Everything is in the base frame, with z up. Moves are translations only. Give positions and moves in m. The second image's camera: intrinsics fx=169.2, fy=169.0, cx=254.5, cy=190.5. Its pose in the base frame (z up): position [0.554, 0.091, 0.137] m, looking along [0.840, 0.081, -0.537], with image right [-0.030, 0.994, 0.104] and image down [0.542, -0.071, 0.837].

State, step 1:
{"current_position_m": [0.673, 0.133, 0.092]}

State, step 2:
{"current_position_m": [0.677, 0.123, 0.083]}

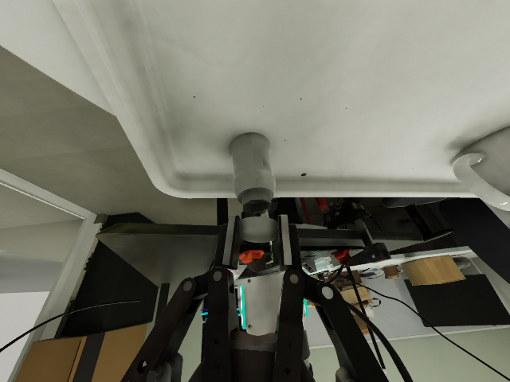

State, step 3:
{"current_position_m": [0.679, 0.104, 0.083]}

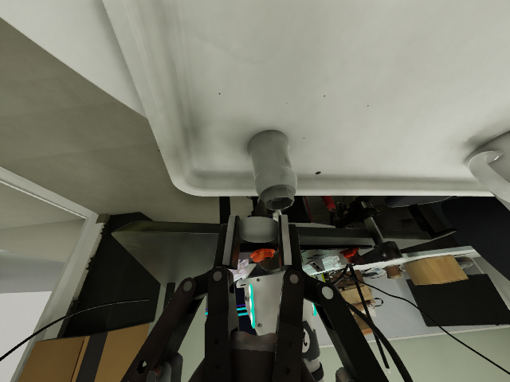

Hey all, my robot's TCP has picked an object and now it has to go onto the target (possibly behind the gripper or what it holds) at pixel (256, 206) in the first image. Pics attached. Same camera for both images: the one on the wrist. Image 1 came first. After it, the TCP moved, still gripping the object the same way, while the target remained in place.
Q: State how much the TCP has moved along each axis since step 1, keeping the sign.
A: [0.006, -0.029, -0.009]
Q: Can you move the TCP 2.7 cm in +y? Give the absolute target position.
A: [0.679, 0.131, 0.083]
